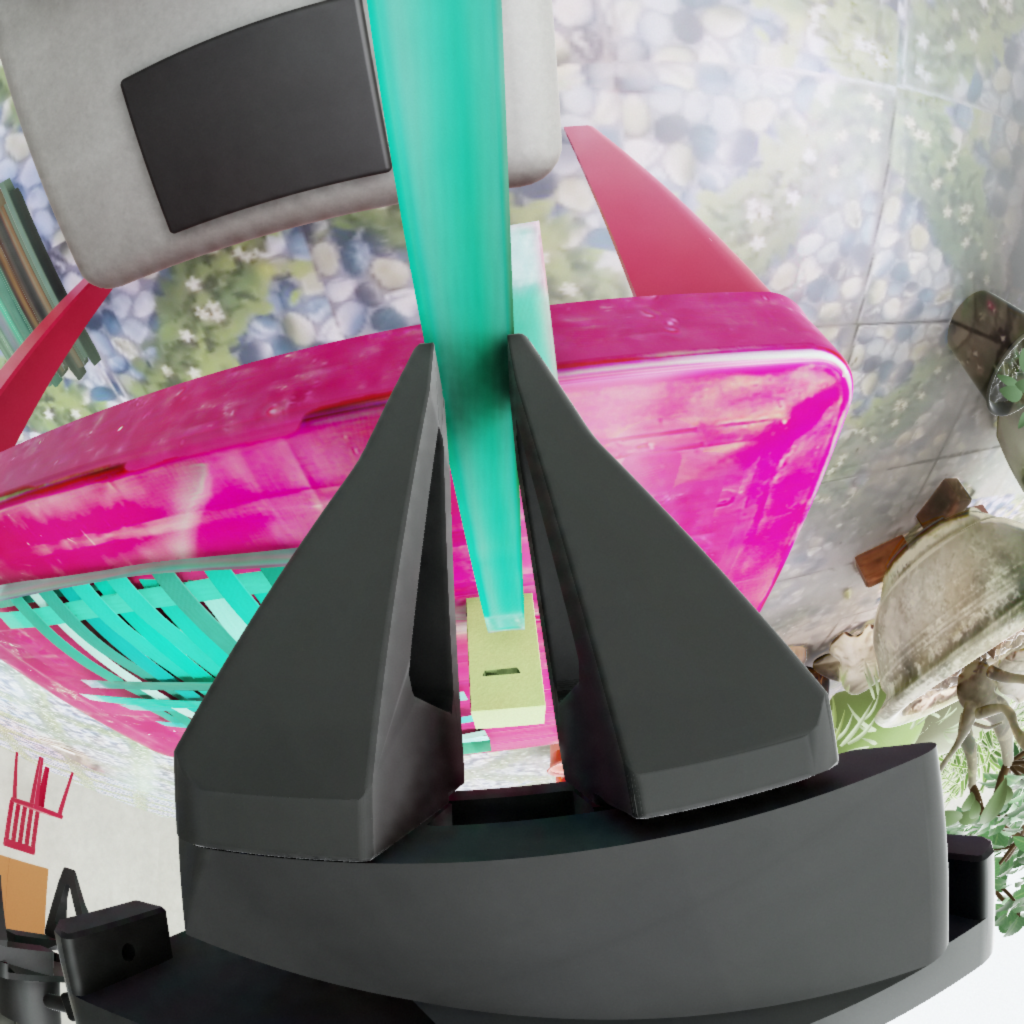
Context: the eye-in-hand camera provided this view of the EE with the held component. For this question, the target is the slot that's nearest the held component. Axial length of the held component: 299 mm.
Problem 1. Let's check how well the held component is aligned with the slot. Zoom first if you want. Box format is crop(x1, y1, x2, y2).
crop(440, 540, 590, 690)
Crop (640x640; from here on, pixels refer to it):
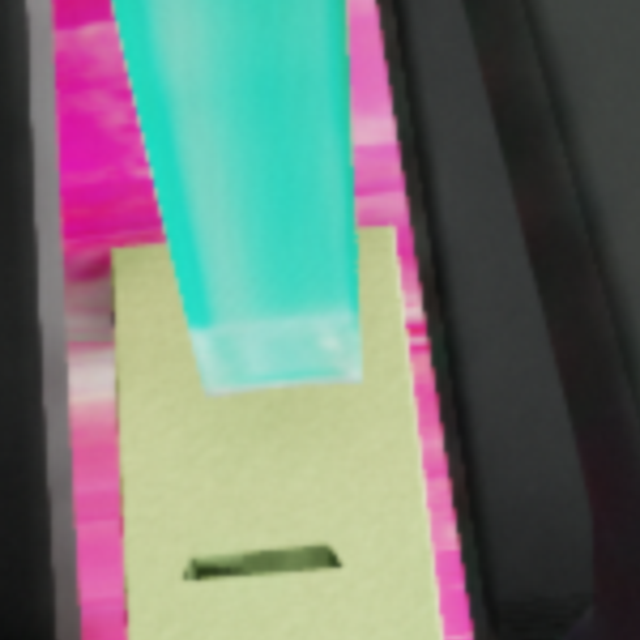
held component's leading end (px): (283, 388)
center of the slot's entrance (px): (261, 562)
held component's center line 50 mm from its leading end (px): (258, 184)
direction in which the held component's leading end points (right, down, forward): [0.03, 0.52, 0.85]
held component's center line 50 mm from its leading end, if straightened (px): (261, 98)
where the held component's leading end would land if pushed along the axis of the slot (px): (293, 508)
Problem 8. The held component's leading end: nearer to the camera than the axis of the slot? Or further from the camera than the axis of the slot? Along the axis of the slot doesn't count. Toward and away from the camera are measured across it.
further
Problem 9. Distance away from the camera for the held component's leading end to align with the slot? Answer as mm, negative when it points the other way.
-6.0
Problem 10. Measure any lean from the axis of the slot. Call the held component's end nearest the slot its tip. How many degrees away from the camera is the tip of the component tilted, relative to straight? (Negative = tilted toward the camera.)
9°
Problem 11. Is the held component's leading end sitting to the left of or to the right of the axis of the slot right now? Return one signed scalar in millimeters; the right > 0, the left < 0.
4.0
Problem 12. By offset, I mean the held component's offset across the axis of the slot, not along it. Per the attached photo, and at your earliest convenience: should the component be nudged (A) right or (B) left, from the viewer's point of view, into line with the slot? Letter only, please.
B
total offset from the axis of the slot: 7.3 mm
